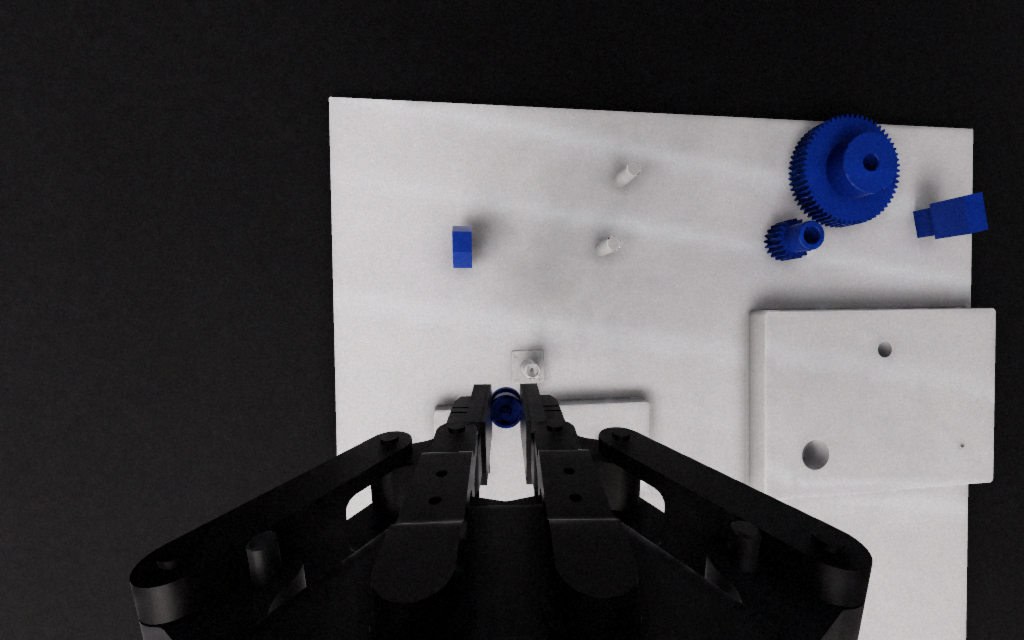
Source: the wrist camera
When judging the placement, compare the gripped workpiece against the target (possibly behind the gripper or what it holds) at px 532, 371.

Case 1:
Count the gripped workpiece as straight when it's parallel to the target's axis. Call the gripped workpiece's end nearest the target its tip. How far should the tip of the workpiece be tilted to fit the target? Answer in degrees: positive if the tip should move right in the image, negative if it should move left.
-6°
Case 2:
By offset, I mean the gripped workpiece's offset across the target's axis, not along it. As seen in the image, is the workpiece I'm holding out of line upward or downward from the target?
downward
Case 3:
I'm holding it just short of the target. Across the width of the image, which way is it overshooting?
To the left.
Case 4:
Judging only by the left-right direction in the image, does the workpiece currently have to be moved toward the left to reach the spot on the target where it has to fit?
No
